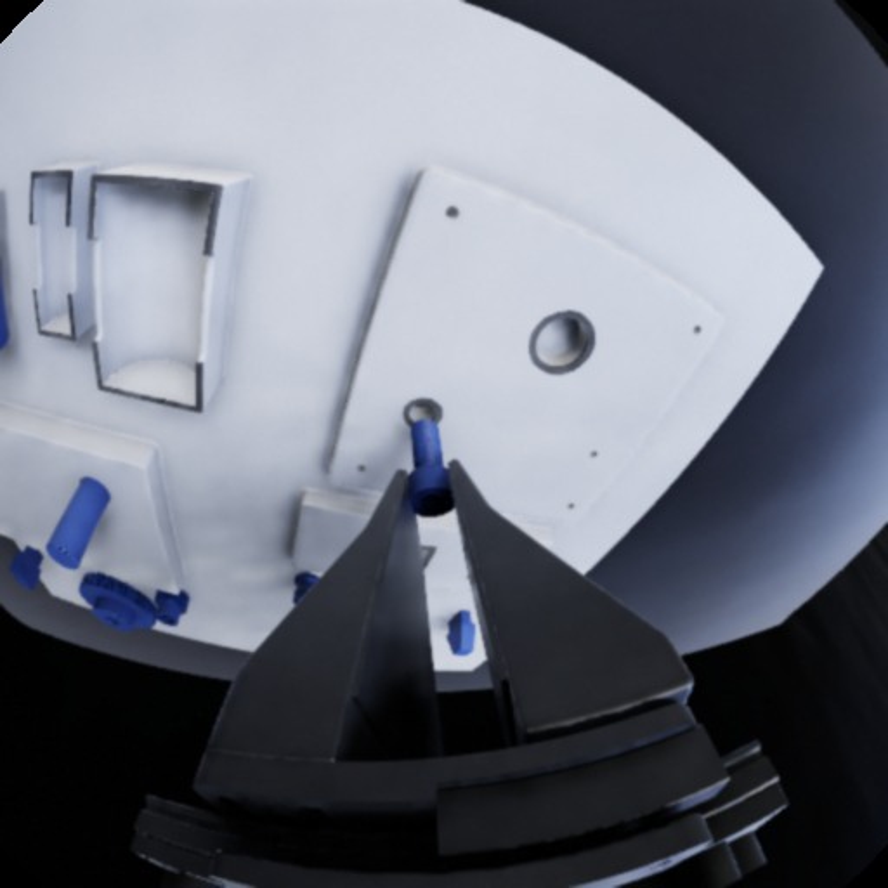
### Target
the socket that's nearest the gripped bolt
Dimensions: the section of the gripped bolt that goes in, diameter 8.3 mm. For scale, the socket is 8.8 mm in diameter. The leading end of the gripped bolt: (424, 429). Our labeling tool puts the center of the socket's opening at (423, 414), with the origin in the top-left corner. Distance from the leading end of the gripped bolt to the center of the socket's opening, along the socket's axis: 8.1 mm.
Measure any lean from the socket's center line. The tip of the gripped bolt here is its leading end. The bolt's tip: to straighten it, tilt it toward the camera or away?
Away, by 4°.
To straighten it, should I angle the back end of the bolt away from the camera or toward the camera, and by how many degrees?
Toward the camera, 4 degrees
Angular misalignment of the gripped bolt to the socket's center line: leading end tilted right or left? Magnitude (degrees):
0 deg
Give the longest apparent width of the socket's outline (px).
28
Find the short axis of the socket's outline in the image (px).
22
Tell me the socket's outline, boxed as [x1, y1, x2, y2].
[409, 403, 436, 425]
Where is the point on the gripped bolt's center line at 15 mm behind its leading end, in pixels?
(428, 465)
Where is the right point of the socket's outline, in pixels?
(436, 412)
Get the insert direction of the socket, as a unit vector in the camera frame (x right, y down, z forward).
[-0.10, -0.65, 0.75]
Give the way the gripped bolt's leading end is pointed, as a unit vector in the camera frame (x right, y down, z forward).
[-0.11, -0.70, 0.71]
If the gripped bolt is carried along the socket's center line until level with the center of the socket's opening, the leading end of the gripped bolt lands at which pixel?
(423, 413)
